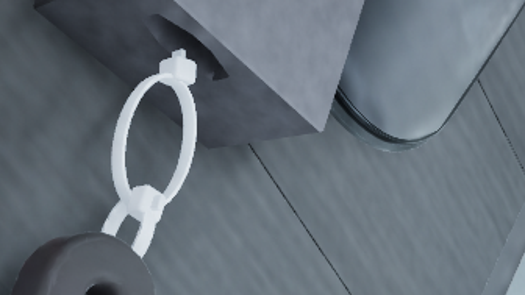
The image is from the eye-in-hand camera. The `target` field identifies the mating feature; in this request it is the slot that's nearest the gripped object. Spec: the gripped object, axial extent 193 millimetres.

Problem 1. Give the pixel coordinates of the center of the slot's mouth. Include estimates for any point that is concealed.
(186, 48)
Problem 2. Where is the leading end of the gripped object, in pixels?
(184, 54)
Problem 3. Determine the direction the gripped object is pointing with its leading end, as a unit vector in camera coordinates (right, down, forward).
[0.31, -0.90, 0.30]
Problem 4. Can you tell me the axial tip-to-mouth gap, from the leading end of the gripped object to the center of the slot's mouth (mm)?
0.1 mm
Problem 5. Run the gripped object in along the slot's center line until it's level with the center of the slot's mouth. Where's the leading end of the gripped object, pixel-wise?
(184, 54)
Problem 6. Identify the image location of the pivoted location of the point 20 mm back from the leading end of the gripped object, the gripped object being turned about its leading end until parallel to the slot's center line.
(144, 160)
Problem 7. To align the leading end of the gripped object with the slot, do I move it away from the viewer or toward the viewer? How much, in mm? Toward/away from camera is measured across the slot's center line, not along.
Toward, 1.8 mm
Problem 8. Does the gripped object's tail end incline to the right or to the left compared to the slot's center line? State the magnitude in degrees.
Right, 2°
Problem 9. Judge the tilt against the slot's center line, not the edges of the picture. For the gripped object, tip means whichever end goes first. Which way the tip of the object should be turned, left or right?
It should be turned to the right.
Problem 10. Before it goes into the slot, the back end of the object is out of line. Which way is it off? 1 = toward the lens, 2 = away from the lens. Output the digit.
1
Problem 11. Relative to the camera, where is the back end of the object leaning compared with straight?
Toward the camera
